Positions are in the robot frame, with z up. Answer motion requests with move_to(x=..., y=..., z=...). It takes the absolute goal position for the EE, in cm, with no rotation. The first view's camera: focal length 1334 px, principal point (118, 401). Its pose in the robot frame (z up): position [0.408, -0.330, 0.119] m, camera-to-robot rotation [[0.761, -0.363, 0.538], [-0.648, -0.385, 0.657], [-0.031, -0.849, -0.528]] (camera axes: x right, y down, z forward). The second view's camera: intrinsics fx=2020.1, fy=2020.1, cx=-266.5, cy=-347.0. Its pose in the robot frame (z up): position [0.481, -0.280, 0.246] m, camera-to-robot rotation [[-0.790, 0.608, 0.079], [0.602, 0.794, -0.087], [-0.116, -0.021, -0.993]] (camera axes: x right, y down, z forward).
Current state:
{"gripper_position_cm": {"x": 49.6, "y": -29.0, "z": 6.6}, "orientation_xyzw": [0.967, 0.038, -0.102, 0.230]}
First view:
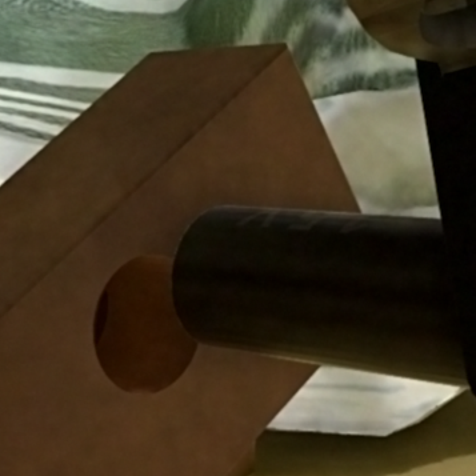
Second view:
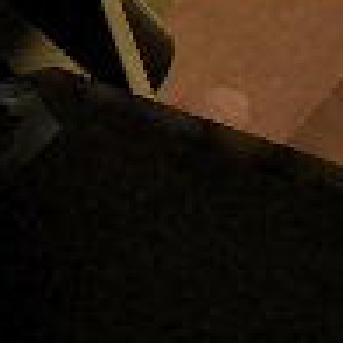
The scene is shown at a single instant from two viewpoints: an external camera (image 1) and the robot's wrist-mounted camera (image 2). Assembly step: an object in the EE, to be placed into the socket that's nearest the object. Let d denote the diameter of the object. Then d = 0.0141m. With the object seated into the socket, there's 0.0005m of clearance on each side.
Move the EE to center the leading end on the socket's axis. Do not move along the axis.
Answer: move_to(x=49.5, y=-29.2, z=6.0)

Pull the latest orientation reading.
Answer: [0.967, 0.038, -0.102, 0.230]
